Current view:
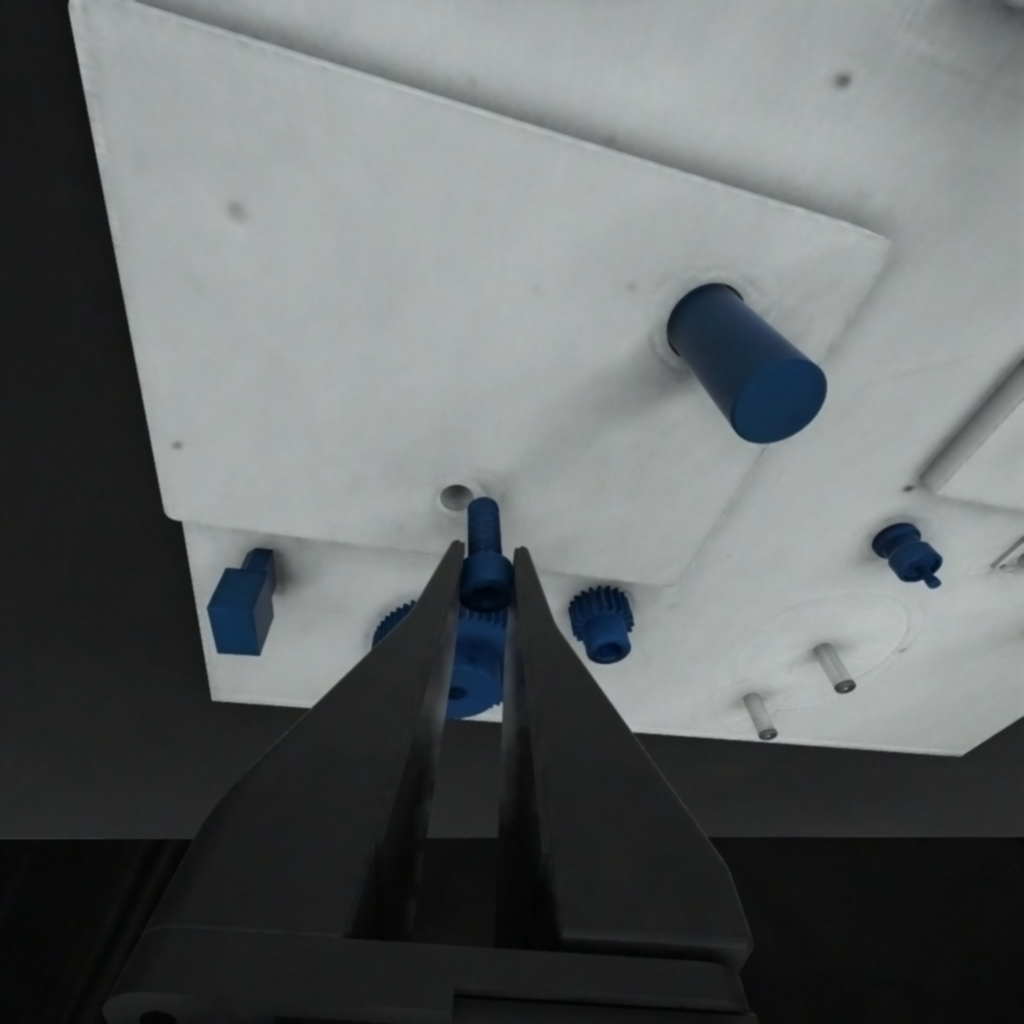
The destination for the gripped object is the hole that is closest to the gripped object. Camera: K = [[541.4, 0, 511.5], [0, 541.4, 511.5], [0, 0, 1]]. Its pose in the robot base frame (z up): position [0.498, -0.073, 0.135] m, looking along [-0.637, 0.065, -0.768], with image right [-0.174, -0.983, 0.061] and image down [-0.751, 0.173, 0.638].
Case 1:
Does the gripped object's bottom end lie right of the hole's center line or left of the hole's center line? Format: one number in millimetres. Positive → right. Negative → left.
7

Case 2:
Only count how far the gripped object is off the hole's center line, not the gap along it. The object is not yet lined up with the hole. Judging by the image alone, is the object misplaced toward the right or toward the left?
Toward the right

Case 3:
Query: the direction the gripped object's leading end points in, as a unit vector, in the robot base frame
[0.08, -0.01, -1.00]

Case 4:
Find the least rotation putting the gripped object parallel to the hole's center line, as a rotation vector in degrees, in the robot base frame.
[0, 4, 0]

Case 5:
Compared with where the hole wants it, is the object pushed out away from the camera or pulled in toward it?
Pulled in

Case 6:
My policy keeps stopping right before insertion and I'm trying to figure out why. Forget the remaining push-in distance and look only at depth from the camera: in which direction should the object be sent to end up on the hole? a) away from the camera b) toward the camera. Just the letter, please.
a

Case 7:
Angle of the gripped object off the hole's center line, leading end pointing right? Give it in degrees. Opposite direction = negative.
0

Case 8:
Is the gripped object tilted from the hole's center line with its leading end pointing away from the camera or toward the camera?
toward

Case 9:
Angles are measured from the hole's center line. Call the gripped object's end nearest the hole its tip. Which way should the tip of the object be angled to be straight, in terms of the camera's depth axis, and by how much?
Away from the camera, 4°

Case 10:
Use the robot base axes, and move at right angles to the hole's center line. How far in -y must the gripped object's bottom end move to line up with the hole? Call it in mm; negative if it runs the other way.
-7
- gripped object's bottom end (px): (483, 508)
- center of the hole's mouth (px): (457, 498)
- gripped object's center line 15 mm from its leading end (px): (485, 552)
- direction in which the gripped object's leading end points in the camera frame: [-0.07, -0.69, 0.72]
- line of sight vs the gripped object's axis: 44°
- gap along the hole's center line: 7 mm
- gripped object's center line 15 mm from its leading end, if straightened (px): (484, 548)
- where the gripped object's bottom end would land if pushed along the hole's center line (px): (482, 492)
